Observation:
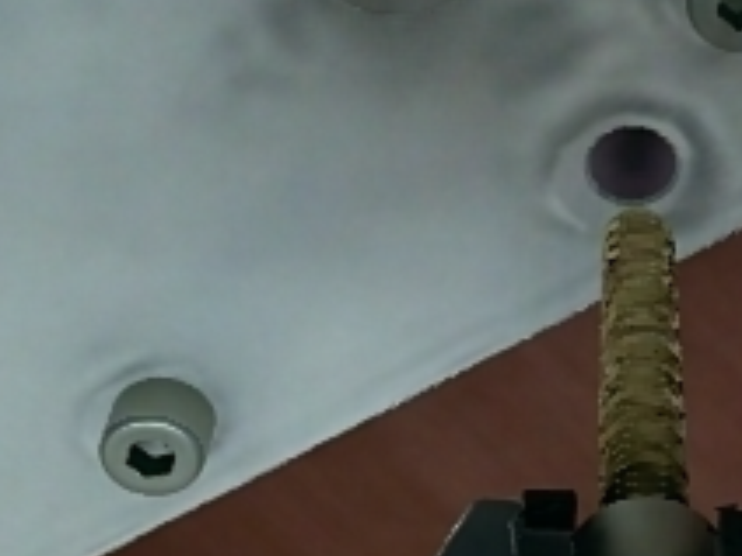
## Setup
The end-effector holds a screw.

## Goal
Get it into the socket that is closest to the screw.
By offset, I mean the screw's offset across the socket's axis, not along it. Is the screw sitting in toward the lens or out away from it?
in

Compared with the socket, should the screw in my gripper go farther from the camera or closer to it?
It should go farther from the camera.

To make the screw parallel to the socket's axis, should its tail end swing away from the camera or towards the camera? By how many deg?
3° away

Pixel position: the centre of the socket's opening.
(632, 166)

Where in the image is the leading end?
(638, 230)

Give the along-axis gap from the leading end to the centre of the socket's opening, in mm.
12

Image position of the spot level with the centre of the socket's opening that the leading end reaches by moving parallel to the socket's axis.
(639, 129)
